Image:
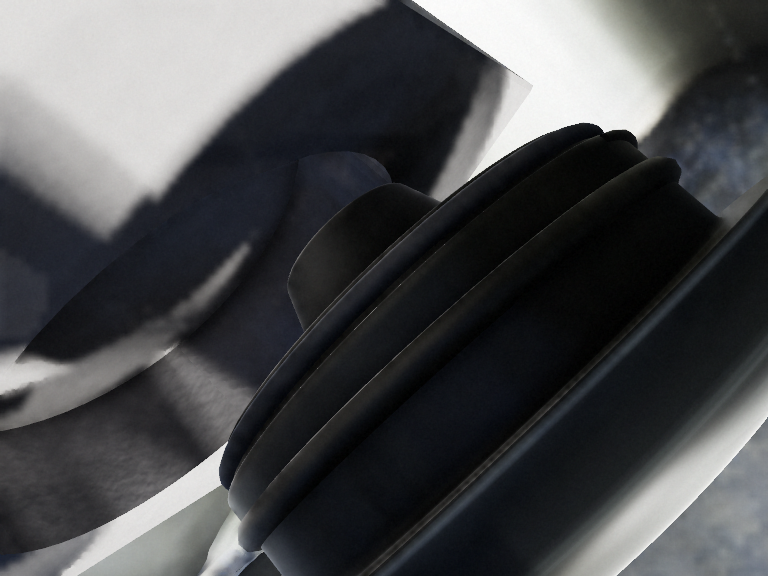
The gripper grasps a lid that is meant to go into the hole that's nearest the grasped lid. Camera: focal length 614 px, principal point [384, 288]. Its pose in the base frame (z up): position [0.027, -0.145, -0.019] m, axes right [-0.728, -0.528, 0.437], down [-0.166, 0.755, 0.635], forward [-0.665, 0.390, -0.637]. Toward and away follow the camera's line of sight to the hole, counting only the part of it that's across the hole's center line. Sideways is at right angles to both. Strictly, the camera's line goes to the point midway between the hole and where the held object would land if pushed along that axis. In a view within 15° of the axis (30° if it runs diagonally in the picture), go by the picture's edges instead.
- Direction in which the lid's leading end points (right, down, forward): [-0.67, -0.70, 0.24]
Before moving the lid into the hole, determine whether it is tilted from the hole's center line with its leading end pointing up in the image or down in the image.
Up
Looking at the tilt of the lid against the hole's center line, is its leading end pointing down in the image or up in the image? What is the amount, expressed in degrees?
Up, 5°
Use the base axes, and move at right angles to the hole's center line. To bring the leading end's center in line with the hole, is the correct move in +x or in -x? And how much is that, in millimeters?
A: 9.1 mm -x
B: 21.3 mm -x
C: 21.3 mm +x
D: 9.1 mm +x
D
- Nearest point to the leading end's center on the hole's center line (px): [235, 370]
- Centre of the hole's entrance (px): [222, 357]
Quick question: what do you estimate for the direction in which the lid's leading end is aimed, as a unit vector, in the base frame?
[0.44, -0.08, -0.89]
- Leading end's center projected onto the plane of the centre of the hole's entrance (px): [333, 229]
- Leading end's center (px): [348, 241]
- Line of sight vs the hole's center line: 69°
